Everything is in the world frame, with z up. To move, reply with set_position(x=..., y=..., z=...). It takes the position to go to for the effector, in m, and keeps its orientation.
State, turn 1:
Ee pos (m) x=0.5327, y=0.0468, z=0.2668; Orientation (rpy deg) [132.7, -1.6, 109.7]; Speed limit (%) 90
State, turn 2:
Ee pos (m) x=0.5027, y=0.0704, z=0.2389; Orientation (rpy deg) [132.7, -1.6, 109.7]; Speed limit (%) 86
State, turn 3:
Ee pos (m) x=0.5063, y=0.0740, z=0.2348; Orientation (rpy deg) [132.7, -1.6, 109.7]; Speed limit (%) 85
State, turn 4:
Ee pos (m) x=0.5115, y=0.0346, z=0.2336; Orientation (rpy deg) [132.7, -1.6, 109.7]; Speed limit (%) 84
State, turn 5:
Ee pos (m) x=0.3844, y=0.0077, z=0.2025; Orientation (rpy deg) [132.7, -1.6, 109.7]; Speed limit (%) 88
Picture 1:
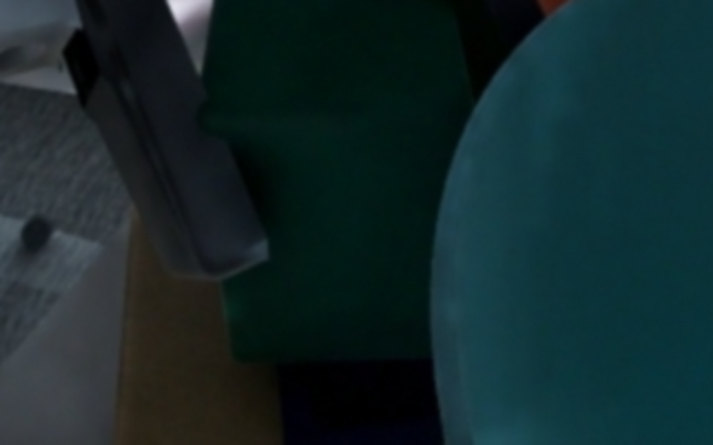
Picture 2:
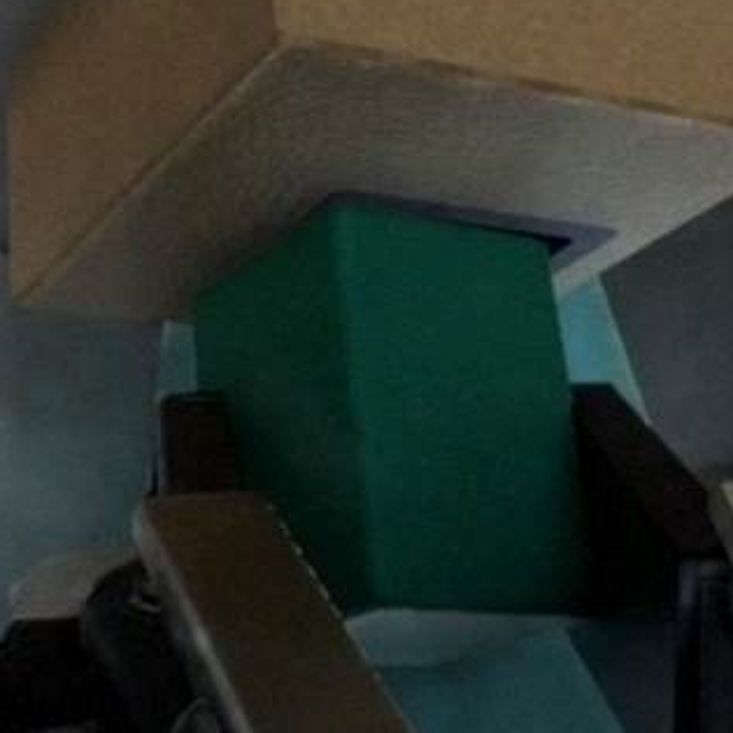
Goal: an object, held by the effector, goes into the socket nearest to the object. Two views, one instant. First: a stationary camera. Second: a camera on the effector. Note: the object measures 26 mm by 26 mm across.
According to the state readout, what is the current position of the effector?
x=0.3844, y=0.0077, z=0.2025
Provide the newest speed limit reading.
88%
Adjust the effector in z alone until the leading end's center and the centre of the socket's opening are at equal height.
set_position(x=0.3844, y=0.0077, z=0.2002)
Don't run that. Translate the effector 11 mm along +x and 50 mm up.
set_position(x=0.3954, y=0.0077, z=0.2525)
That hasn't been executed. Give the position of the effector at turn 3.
x=0.5063, y=0.0740, z=0.2348
